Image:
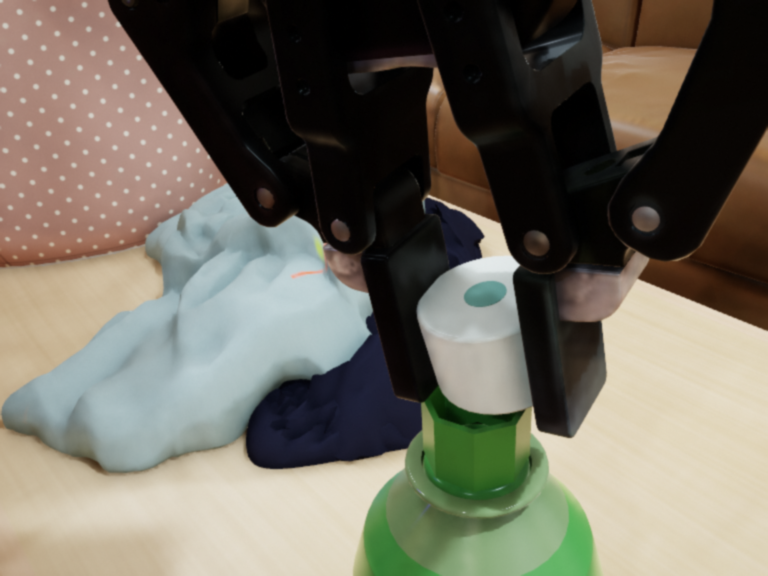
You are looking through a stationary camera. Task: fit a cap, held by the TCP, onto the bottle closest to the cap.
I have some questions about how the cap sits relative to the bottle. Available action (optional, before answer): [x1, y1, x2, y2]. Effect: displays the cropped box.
[360, 230, 620, 490]
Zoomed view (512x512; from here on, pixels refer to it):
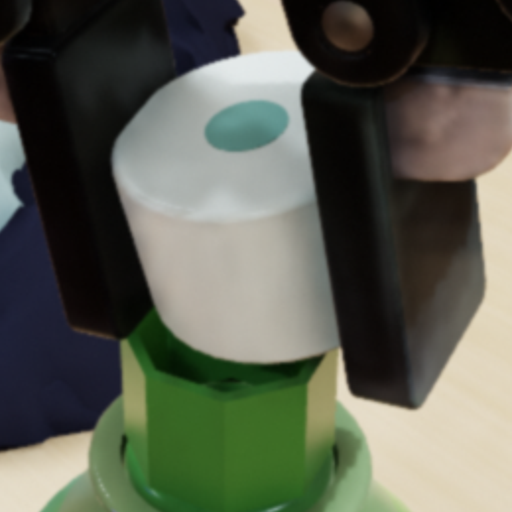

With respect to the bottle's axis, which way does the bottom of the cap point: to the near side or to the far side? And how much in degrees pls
Far side, 4 degrees

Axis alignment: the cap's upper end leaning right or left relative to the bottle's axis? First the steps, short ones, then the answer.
Bottom at (284, 272)
20 mm back along its center line: (247, 130)
If it were straight, that would be at (287, 120)
The difference has a component of 39.8 px left
At about 9.56 px/mm, that's 39.8 / 9.56 = 4.2 mm
Its upper end leans asin(4.2 / 20) = 12° that way, so its bottom points right
Answer: Left

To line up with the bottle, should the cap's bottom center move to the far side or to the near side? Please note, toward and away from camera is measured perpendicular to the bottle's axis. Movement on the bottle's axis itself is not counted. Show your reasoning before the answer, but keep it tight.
Bottom at (284, 272), bottle at (228, 328)
Gap along the axis ≈ 5.9 mm
Pushed straight on, it lands at (283, 314)
Its miss has a component of 16.3 px to the far side
Scale that way ≈ 5.52 px/mm
Offset = 16.3 / 5.52 = 3.0 mm
Answer: Near side
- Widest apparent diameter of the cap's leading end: 267 px
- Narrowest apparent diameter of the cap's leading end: 171 px
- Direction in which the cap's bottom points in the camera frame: [0.28, 0.81, 0.52]
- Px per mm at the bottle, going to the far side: 5.6
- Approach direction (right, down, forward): [0.06, 0.86, 0.51]
